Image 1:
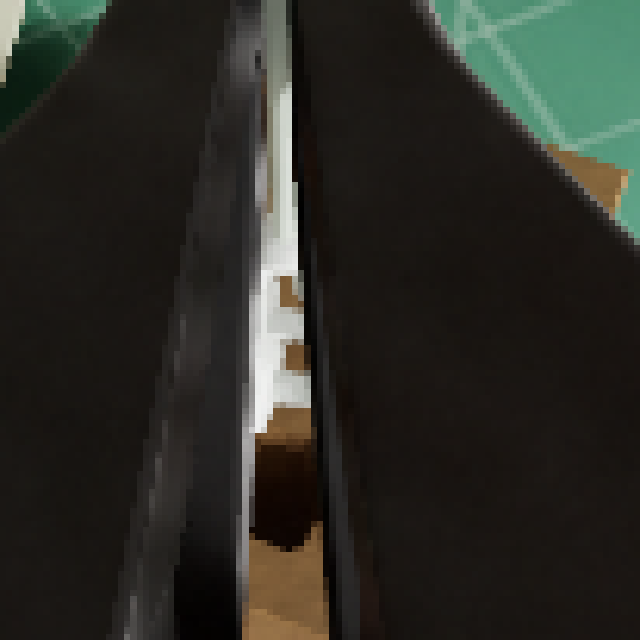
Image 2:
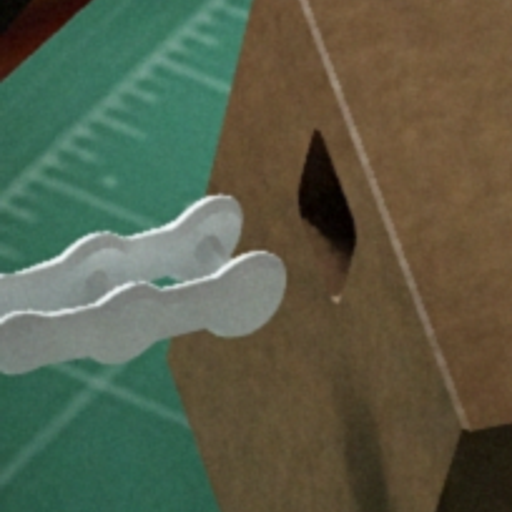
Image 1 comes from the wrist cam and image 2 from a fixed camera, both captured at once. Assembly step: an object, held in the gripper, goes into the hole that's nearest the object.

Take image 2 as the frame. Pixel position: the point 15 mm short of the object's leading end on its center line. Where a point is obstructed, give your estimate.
(122, 290)
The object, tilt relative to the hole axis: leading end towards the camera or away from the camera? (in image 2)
away
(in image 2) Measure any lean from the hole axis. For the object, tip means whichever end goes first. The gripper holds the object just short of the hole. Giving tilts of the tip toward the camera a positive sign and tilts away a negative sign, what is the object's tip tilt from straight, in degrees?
-14°
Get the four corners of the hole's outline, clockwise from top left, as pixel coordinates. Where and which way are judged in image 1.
(232, 406), (349, 454), (300, 556), (177, 504)
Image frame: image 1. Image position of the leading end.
(304, 409)
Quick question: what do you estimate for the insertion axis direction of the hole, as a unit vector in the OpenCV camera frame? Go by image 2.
[0.91, -0.17, 0.37]
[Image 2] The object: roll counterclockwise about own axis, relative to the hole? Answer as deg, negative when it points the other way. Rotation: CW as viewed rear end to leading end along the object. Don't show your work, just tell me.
11
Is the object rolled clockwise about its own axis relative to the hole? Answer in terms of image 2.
no
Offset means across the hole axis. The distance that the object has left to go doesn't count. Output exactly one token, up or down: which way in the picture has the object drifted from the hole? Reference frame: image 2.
down
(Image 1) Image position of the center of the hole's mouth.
(265, 480)
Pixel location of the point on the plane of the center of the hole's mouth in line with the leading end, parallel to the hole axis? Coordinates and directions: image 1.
(296, 436)
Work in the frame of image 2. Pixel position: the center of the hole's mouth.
(326, 217)
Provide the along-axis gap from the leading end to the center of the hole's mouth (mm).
5.1
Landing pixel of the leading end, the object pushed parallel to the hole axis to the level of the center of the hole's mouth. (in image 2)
(313, 249)
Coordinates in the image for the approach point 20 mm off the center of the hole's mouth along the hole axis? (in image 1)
(297, 370)
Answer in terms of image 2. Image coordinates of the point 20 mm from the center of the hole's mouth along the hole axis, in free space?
(118, 255)
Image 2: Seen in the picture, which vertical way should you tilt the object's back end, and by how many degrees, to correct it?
Up, 2°
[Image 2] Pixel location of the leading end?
(261, 259)
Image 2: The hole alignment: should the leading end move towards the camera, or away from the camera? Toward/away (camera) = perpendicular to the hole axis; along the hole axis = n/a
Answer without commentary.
towards
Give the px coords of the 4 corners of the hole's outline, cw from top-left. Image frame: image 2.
(316, 119), (359, 233), (336, 314), (294, 201)
